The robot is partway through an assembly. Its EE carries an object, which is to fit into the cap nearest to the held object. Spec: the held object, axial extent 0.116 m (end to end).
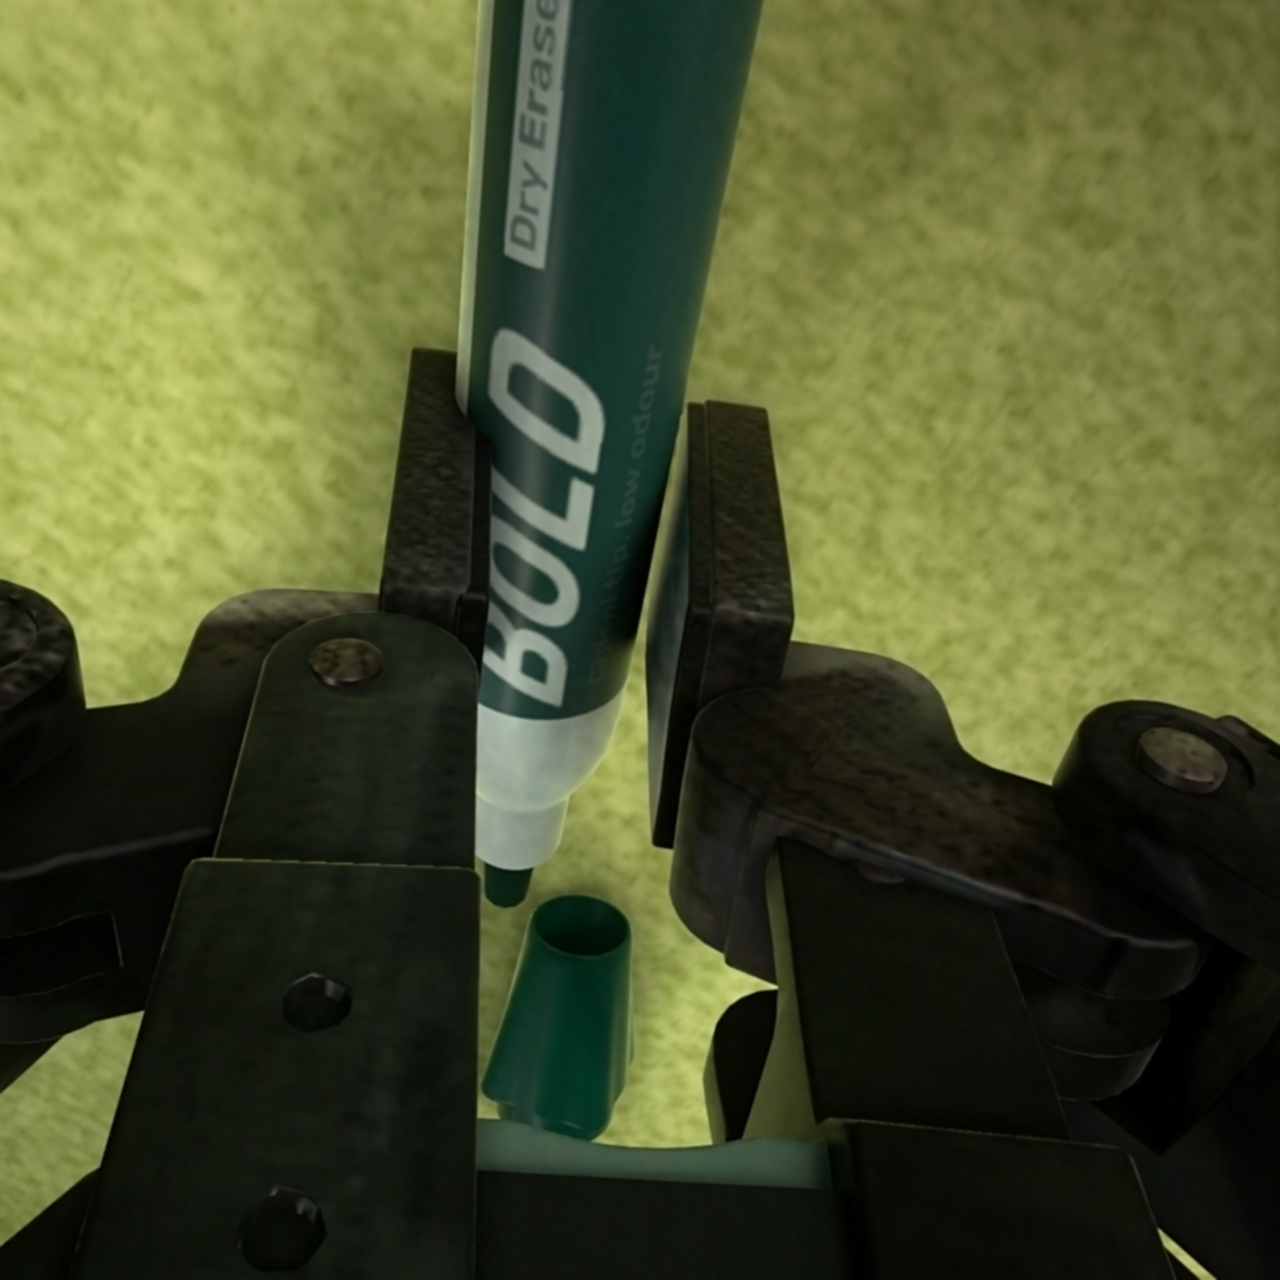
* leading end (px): (504, 901)
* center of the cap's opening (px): (581, 925)
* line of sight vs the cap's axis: 53°
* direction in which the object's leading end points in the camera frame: [-0.15, 0.74, 0.66]
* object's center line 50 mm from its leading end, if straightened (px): (554, 469)
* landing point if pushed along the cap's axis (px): (497, 958)
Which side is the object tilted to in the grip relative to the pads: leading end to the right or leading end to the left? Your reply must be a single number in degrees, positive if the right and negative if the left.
-1
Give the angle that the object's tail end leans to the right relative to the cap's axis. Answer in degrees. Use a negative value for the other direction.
+1
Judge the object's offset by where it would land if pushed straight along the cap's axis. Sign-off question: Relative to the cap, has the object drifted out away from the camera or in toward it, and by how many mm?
In toward the camera, 7.8 mm
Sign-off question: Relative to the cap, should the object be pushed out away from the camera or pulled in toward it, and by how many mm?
Out away from the camera, 7.8 mm
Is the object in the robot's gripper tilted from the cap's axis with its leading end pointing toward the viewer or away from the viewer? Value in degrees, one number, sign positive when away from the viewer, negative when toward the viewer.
+16
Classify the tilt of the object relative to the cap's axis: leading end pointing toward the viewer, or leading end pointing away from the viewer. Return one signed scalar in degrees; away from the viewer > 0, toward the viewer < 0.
+16
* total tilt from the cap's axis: 16°
